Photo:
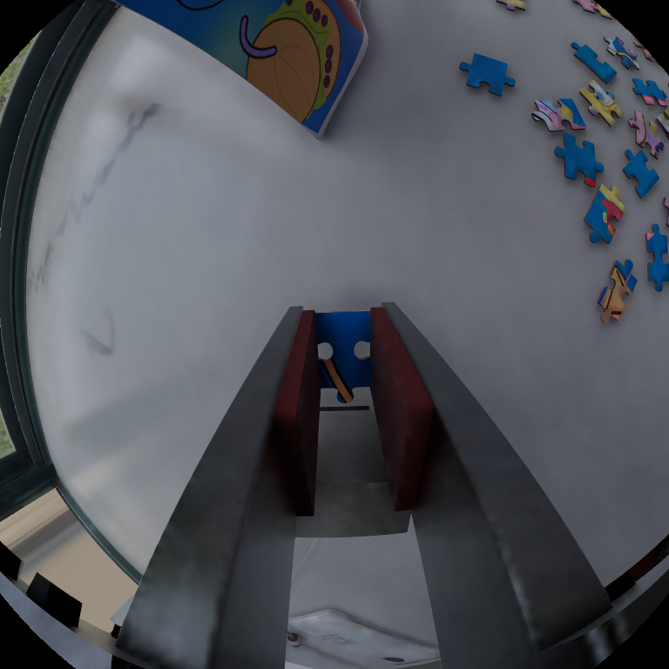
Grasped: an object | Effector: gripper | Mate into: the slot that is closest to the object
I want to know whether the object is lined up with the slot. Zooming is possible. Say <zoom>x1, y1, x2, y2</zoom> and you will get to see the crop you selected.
<zoom>250, 300, 470, 520</zoom>
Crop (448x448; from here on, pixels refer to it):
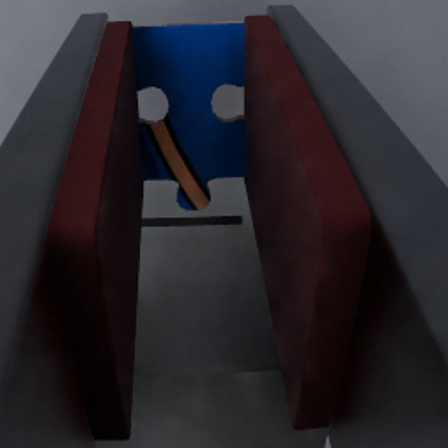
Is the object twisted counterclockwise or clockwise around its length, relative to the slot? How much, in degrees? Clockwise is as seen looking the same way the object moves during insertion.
Clockwise, 3°
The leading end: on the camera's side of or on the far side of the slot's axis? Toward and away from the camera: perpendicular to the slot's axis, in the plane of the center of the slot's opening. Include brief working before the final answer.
Leading end at (194, 208), slot at (191, 221)
Gap along the axis ≈ 7.5 mm
Pushed straight in, it lands at (194, 256)
Its miss has a component of 34.7 px towards the camera
Scale that way ≈ 3.24 px/mm
Offset = 34.7 / 3.24 = 10.7 mm
So: Camera's side
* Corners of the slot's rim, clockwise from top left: (139, 218), (242, 215), (244, 223), (138, 226)
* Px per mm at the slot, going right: 6.4
